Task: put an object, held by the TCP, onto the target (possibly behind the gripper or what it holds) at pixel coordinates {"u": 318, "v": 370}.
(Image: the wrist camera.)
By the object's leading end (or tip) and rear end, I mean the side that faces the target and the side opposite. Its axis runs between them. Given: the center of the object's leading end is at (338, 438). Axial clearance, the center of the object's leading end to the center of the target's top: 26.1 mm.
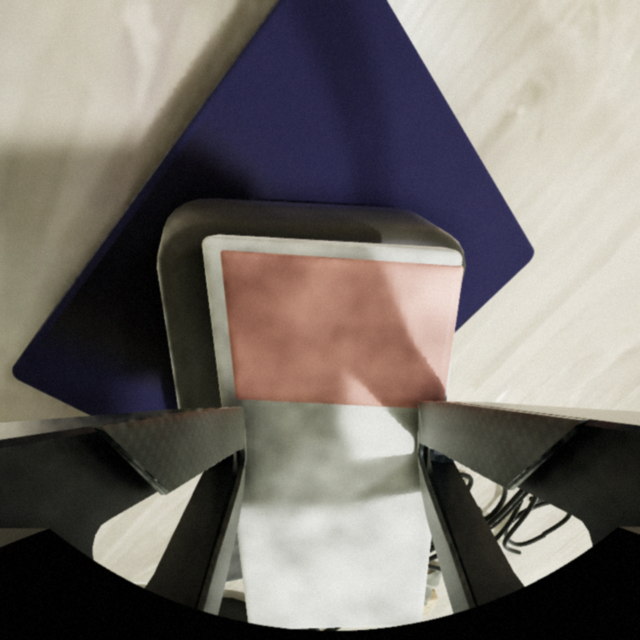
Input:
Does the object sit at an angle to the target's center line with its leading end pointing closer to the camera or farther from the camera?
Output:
farther
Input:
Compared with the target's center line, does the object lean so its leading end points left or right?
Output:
right
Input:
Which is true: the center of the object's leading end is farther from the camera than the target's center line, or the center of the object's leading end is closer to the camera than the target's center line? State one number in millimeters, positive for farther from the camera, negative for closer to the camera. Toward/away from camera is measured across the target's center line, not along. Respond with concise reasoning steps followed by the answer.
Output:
Leading end at (338, 438), target at (318, 370)
Gap along the axis ≈ 26.1 mm
Pushed straight on, it lands at (315, 371)
Its miss has a component of 0.6 px closer to the camera
Scale that way ≈ 2.54 px/mm
Offset = 0.6 / 2.54 = 0.2 mm
=> -0.2
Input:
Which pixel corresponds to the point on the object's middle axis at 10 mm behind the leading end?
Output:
(340, 463)
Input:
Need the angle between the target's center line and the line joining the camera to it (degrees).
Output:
41°
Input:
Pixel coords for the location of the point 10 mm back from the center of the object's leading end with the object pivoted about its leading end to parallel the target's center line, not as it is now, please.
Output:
(350, 473)
